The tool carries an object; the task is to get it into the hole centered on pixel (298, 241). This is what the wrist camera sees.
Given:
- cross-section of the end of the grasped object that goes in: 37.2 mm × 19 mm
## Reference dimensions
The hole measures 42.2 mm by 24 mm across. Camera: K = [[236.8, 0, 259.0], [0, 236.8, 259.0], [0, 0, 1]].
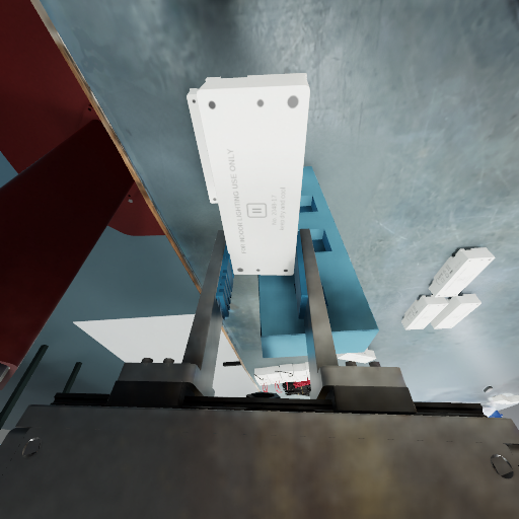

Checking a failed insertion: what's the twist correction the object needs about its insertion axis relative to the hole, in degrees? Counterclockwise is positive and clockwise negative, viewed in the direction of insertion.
6°

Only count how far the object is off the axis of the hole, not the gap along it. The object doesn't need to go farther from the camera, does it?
Yes, it does.

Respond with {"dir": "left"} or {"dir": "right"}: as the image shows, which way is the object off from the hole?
{"dir": "left"}
